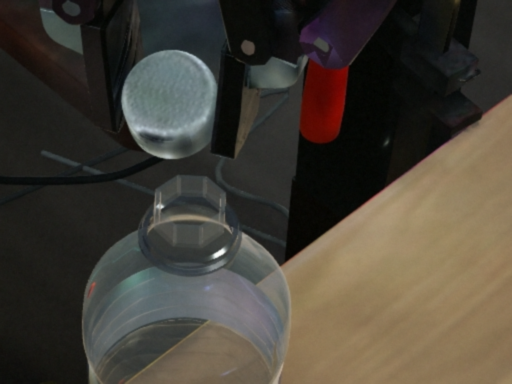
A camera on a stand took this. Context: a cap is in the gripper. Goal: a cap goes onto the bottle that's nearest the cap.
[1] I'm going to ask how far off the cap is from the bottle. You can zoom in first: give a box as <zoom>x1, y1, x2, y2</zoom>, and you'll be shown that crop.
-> <zoom>50, 0, 330, 280</zoom>
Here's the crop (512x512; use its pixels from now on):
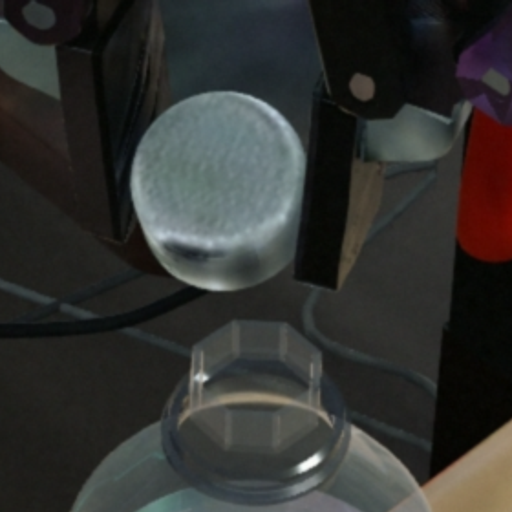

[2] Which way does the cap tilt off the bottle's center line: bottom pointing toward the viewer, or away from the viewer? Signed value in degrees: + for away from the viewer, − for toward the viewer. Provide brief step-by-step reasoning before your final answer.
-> If it were straight, the cap would be seen about 45° from end-on
It's seen about 24° from end-on
Its rear end leans 45 - 24 = 21° toward the viewer, so its bottom points away from the viewer
So: 21

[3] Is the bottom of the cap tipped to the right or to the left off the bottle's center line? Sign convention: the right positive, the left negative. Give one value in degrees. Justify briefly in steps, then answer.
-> Bottom at (227, 206)
10 mm back along its center line: (217, 179)
If it were straight, that would be at (227, 157)
The difference has a component of 9.1 px to the left
At about 6.99 px/mm, that's 9.1 / 6.99 = 1.3 mm
Its rear end leans asin(1.3 / 10) = 7° that way, so its bottom points to the right
So: 7

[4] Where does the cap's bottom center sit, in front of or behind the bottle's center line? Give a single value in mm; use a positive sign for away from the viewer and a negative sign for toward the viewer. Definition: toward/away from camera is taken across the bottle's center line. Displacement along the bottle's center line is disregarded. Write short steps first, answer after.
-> Bottom at (227, 206), bottle at (256, 368)
Gap along the axis ≈ 31.5 mm
Pushed straight on, it lands at (227, 349)
Its miss has a component of 19.3 px away from the viewer
Scale that way ≈ 4.84 px/mm
Offset = 19.3 / 4.84 = 4.0 mm
So: 4.0

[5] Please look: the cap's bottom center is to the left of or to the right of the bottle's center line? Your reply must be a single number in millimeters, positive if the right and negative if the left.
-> -4.4

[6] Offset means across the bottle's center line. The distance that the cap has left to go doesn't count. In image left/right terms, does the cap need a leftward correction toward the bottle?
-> No

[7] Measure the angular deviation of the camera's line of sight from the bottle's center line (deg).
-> 41

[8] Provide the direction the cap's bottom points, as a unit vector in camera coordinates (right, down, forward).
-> [0.08, 0.34, 0.94]

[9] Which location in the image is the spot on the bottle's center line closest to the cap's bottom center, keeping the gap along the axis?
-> (257, 226)
